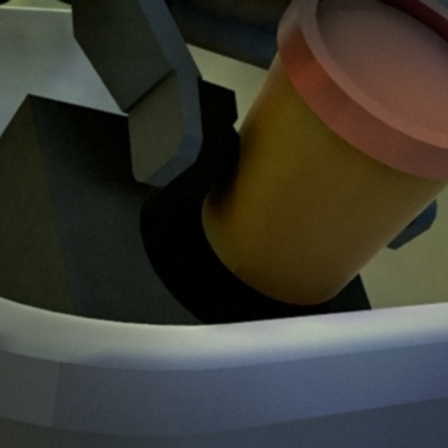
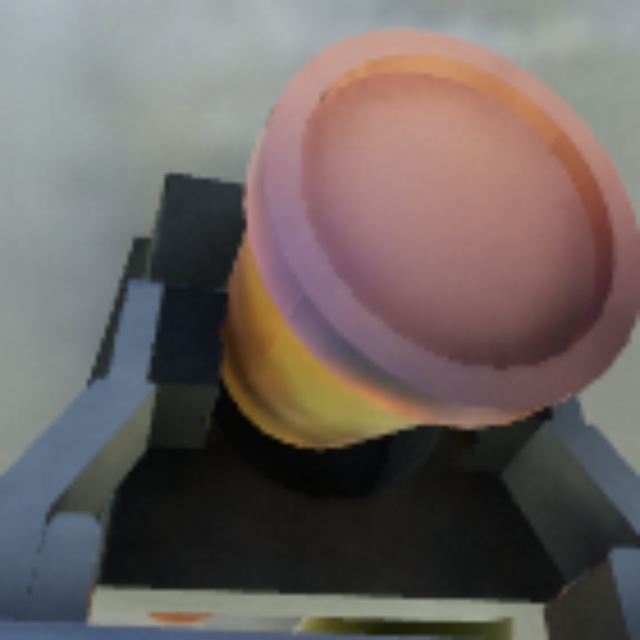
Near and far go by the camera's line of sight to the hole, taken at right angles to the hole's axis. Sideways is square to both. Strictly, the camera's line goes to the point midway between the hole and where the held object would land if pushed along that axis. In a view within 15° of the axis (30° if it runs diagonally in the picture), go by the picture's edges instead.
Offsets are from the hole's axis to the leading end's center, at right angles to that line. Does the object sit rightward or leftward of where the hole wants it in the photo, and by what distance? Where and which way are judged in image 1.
Rightward, 3.5 mm
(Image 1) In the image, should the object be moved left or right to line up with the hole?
Left
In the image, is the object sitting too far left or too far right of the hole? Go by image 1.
Right
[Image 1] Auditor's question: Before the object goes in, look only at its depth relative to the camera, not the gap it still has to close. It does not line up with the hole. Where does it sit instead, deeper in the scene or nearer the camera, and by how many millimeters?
Deeper in the scene, 3.8 mm
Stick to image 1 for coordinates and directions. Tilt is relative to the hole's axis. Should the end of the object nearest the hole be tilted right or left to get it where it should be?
left
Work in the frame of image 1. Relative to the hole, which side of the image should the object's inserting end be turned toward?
Left
